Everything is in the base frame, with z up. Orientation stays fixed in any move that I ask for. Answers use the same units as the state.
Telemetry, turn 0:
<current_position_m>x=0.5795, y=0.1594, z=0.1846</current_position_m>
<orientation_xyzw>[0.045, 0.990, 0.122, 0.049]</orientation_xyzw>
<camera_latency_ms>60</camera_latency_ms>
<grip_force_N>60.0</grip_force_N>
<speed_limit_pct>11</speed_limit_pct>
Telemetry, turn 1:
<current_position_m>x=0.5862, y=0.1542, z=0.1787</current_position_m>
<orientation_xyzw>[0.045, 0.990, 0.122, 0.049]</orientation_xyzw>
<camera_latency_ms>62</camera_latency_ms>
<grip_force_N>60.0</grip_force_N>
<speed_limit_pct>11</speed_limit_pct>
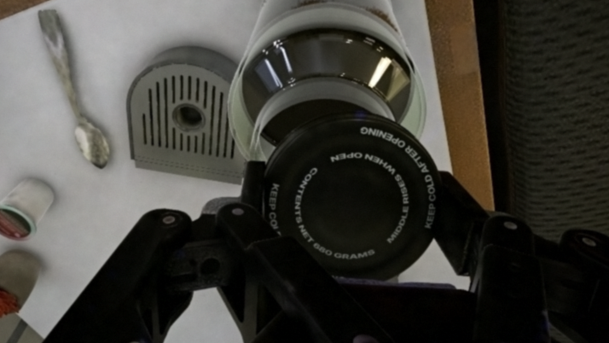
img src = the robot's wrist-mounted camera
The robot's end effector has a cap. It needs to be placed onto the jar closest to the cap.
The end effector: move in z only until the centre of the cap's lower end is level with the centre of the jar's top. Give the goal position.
x=0.5862, y=0.1542, z=0.1649

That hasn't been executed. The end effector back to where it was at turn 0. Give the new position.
x=0.5795, y=0.1594, z=0.1846

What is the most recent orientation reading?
[0.045, 0.990, 0.122, 0.049]
